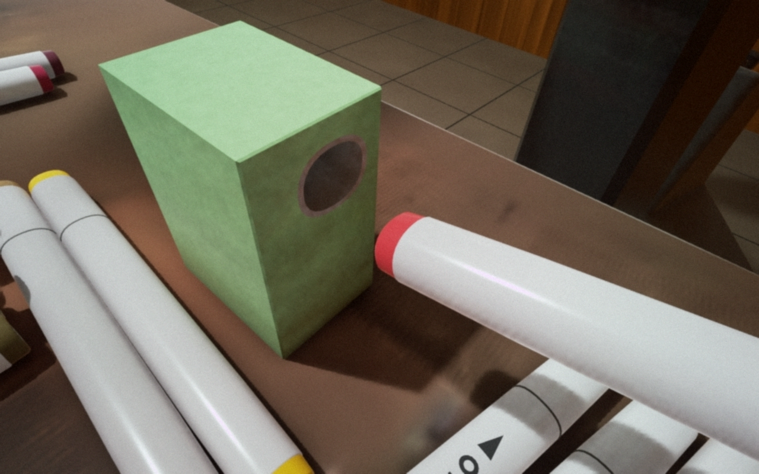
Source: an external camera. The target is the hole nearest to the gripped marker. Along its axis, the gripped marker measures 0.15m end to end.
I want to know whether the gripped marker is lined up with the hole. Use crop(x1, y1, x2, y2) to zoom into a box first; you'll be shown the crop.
crop(210, 0, 650, 440)
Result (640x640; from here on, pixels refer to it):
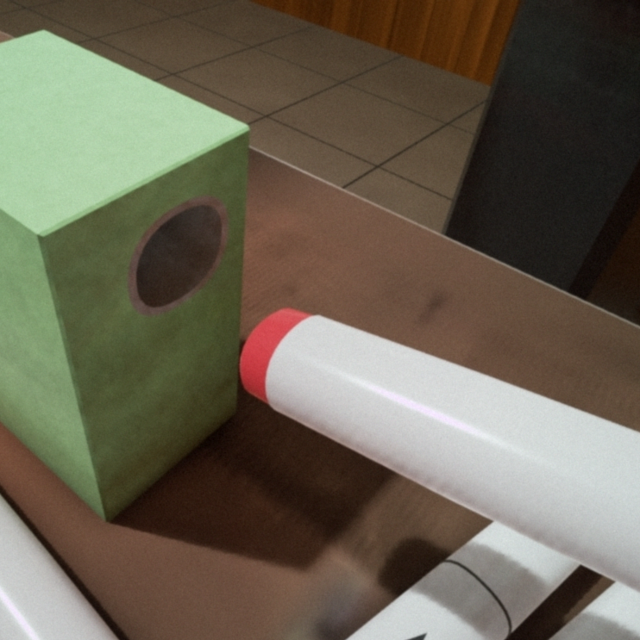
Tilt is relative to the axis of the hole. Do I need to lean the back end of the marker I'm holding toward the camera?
No.
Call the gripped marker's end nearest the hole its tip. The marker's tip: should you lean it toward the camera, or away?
toward
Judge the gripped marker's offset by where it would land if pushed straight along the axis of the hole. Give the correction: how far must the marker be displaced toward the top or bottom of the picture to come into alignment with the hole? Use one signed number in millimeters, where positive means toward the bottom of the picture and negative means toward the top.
-4.8 mm
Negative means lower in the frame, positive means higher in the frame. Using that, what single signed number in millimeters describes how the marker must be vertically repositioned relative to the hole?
+4.8 mm
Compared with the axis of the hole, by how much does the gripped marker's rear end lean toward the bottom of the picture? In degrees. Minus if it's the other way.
-9
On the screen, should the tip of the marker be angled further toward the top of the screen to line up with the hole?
Yes
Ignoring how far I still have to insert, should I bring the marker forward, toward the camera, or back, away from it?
I should bring it forward.
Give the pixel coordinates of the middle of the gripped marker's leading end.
x=267, y=349
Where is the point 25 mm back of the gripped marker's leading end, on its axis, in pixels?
x=420, y=415
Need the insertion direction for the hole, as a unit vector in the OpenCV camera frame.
[-0.75, -0.50, 0.43]
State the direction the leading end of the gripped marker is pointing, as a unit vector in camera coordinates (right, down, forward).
[-0.77, -0.34, 0.54]
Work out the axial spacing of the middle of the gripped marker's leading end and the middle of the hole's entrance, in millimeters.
21.2
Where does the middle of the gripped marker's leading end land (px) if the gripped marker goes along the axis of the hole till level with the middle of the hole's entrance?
x=169, y=284
